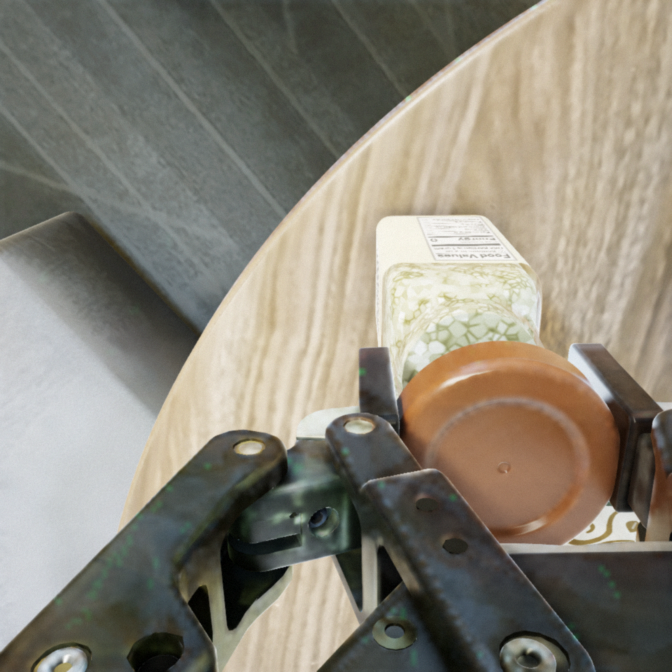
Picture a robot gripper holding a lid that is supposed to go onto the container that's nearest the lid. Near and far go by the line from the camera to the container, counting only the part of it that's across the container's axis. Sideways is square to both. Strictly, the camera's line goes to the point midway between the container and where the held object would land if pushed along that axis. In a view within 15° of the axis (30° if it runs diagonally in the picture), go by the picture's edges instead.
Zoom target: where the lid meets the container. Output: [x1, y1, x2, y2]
[272, 210, 672, 610]
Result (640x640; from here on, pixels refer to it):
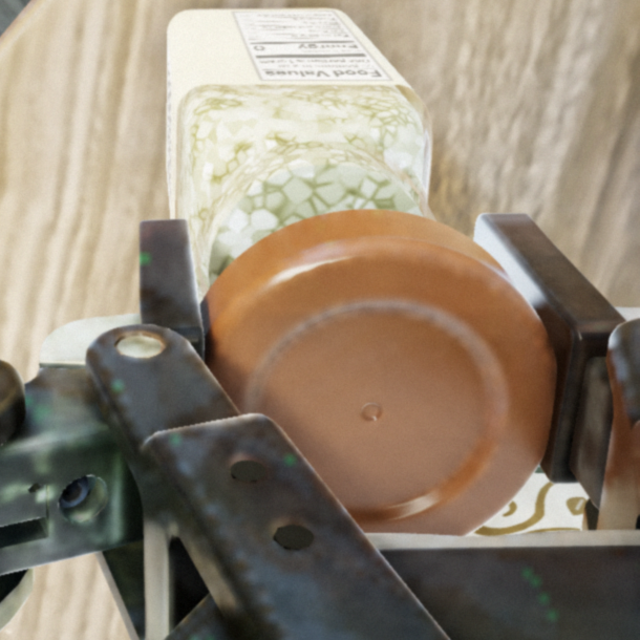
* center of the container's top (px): (321, 273)
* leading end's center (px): (355, 369)
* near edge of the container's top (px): (280, 164)
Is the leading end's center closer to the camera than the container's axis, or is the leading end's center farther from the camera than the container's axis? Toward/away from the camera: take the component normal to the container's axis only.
farther
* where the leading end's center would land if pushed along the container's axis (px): (324, 286)
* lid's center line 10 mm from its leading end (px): (370, 408)
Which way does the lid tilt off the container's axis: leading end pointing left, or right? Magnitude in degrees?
0°
